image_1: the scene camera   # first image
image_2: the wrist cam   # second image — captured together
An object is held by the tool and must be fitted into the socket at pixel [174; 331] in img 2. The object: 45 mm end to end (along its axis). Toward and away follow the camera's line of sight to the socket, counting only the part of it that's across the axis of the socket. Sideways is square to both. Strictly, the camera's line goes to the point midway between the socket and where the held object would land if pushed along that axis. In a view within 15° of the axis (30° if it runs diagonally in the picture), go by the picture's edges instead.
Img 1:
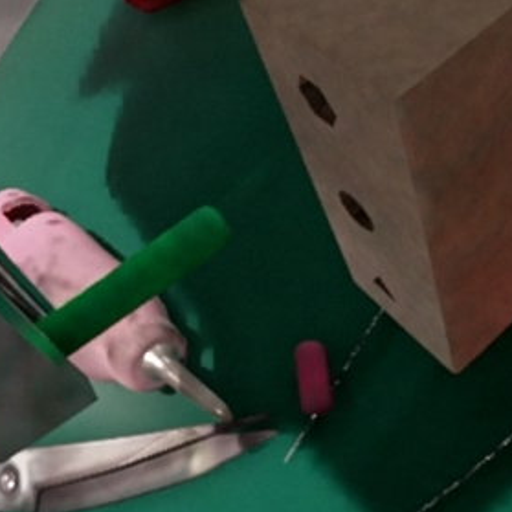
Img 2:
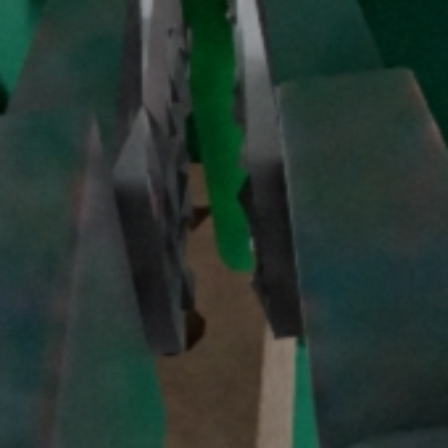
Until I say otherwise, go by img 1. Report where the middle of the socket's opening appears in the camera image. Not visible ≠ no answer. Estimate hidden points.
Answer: (356,211)

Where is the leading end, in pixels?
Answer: (223,219)

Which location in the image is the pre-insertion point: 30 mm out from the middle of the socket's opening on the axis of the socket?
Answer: (164,357)

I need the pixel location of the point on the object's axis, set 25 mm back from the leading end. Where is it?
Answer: (67,329)

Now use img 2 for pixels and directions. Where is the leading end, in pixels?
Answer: (250,257)

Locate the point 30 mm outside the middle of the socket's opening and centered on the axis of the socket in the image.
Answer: (133,123)

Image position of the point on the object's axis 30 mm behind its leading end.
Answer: (213,19)

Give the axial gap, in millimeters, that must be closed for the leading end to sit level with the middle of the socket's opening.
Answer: 13.5 mm

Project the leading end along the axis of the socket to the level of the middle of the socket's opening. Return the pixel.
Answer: (262,345)

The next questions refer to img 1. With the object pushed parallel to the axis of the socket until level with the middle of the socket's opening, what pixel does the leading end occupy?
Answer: (304,159)

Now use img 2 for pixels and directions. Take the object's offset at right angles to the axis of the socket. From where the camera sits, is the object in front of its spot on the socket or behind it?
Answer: in front

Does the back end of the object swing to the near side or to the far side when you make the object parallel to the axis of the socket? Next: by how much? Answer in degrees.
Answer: far side, 1 degree

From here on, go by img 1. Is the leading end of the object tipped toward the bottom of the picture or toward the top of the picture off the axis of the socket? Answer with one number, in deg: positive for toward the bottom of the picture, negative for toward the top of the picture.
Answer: 0
